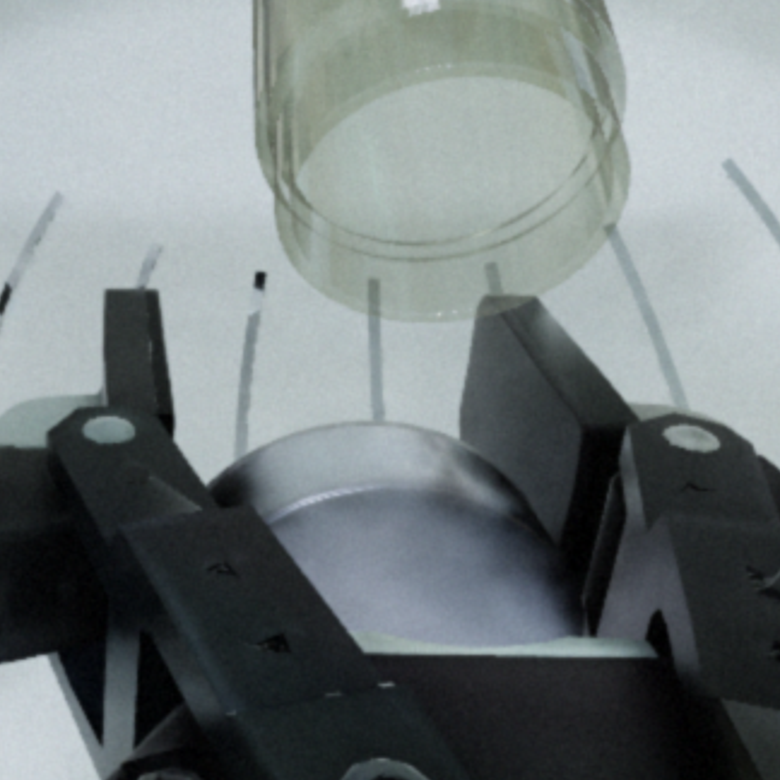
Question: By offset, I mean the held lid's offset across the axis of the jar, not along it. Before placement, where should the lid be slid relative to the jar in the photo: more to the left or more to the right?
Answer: It should be slid more to the right.
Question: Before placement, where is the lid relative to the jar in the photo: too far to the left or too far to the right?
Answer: It's too far to the left.
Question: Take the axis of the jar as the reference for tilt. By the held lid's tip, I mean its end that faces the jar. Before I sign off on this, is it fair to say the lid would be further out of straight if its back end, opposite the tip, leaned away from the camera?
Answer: No
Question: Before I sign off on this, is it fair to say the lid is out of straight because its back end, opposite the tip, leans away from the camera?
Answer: No
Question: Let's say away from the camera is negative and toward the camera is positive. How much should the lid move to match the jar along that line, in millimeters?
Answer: +26.3 mm
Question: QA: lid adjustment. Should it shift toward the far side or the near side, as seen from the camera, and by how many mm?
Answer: Near side, 26.3 mm
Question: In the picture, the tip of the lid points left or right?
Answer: left
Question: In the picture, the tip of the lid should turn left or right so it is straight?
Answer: right
